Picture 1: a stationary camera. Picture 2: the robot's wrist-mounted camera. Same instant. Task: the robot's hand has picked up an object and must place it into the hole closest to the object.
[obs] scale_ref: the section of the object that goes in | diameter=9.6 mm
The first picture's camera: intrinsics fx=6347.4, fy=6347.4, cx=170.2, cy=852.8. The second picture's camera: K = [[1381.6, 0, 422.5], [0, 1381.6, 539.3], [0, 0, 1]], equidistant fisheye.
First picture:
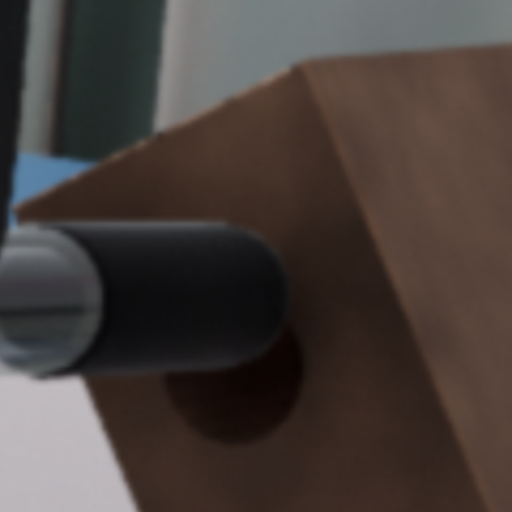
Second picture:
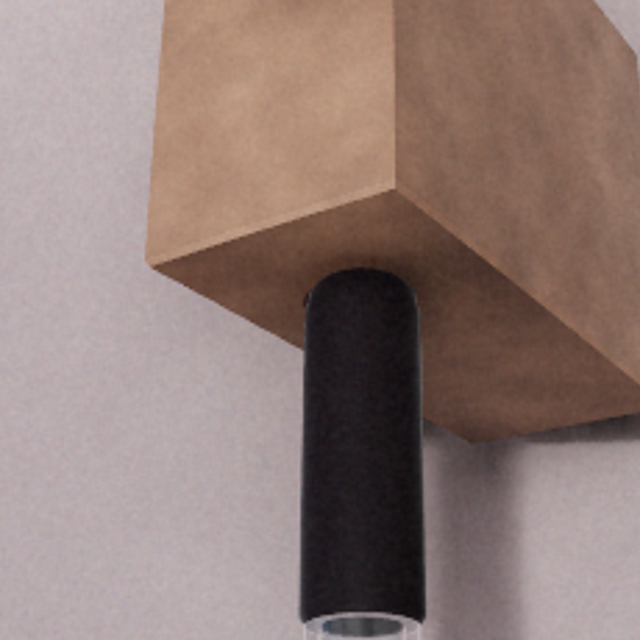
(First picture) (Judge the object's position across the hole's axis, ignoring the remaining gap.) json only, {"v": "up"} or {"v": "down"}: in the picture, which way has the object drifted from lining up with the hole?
{"v": "up"}
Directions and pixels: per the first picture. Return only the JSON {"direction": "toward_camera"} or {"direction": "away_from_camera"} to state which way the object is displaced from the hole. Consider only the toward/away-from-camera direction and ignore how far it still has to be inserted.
{"direction": "toward_camera"}
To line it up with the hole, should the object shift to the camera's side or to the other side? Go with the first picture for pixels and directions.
the other side
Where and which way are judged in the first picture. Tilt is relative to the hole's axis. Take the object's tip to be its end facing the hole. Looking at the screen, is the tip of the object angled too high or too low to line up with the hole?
Too low
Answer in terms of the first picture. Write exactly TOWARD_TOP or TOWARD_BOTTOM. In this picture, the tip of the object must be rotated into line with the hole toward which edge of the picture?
TOWARD_TOP
